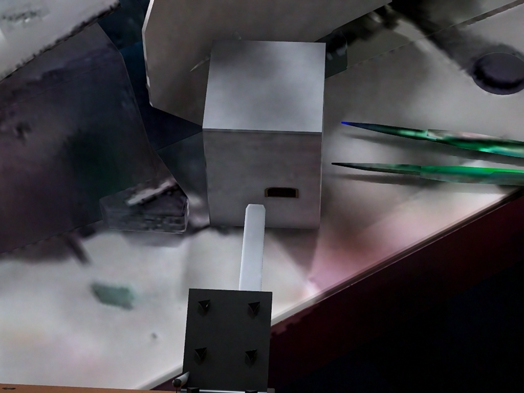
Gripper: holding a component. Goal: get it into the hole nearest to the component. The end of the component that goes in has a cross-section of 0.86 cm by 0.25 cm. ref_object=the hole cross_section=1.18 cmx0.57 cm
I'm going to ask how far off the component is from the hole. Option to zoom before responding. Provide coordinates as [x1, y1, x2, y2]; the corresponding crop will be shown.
[220, 140, 340, 260]
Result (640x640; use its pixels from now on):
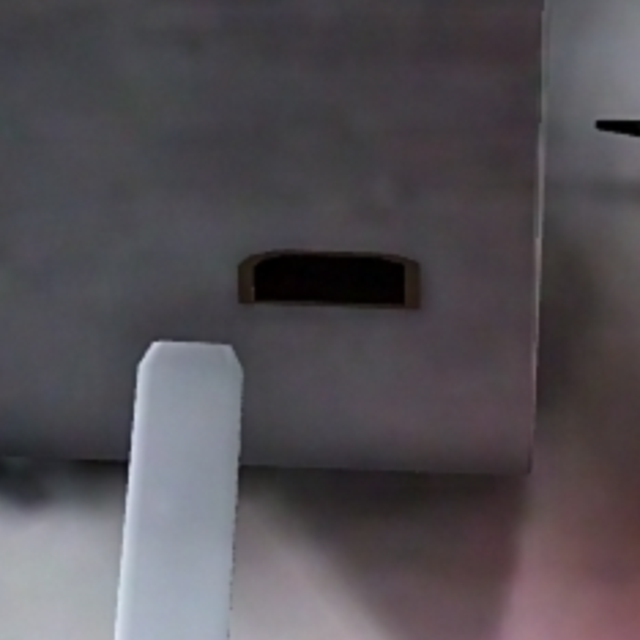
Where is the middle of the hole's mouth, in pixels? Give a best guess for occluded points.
(328, 279)
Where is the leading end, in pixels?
(192, 346)
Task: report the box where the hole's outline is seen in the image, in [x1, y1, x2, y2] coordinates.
[252, 254, 405, 305]
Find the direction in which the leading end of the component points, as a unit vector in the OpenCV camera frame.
[0.05, -0.92, 0.38]
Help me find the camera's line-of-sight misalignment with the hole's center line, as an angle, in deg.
51°
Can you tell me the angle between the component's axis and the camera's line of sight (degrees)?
68°
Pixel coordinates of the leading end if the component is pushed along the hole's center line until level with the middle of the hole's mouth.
(199, 258)
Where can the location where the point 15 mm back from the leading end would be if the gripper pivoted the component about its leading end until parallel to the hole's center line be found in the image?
(179, 502)
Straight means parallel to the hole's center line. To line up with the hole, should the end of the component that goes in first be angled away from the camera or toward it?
away
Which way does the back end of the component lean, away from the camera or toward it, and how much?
Away from the camera, 16 degrees.
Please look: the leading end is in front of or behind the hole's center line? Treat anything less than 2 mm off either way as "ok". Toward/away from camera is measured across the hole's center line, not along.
ok
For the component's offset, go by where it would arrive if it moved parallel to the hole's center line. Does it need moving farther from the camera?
Yes.
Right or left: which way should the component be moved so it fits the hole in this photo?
right
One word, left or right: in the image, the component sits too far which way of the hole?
left
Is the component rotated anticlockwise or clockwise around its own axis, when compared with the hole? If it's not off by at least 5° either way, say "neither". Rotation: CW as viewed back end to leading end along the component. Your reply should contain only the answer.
neither
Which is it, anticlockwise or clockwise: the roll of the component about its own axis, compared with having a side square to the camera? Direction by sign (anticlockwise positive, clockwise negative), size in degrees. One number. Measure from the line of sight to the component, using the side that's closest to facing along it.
+3
